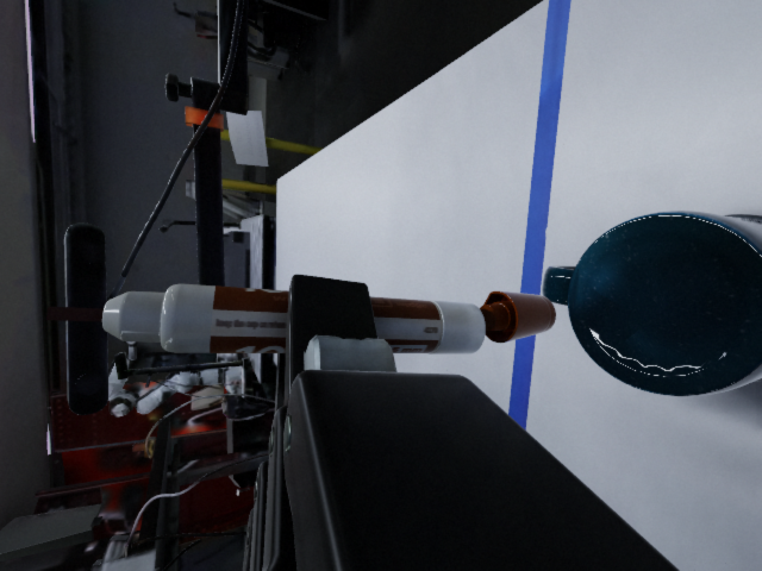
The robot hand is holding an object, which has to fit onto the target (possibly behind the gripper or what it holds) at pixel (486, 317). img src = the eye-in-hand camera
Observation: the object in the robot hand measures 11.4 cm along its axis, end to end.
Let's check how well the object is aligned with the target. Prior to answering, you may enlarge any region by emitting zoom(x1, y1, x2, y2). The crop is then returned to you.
zoom(380, 270, 530, 420)
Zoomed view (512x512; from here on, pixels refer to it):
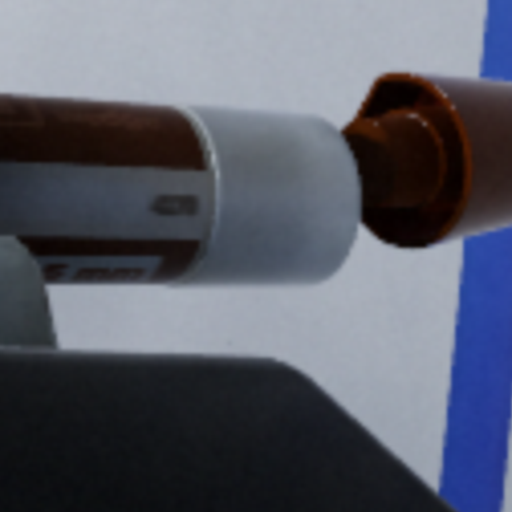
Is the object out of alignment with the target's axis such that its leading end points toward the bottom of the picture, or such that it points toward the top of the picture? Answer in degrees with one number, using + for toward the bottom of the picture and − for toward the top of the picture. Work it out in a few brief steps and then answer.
Leading end at (304, 198)
30 mm back along its center line: (41, 189)
If it were straight, that would be at (53, 222)
The difference has a component of 34.1 px toward the top of the picture
At about 10.94 px/mm, that's 34.1 / 10.94 = 3.1 mm
Its rear end leans asin(3.1 / 30) = 6° that way, so its leading end points toward the bottom of the picture
Final answer: 6
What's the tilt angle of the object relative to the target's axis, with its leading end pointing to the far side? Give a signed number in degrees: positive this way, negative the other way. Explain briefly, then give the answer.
If it were straight, the object would be seen about 48° from end-on
It's seen about 52° from end-on
Its rear end leans 52 - 48 = 4° to the far side, so its leading end points to the near side
Final answer: -4
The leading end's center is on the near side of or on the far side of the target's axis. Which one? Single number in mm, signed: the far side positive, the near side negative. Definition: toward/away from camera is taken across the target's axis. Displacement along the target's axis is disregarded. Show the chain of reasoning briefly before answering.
Leading end at (304, 198), target at (363, 163)
Gap along the axis ≈ 5.7 mm
Pushed straight on, it lands at (346, 195)
Its miss has a component of 21.1 px to the far side
Scale that way ≈ 6.92 px/mm
Offset = 21.1 / 6.92 = 3.0 mm
Final answer: 3.0
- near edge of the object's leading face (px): (362, 194)
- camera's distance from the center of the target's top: 13.0 cm
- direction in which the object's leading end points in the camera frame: [0.92, 0.08, 0.39]
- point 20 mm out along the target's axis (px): (208, 175)
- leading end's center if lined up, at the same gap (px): (321, 166)
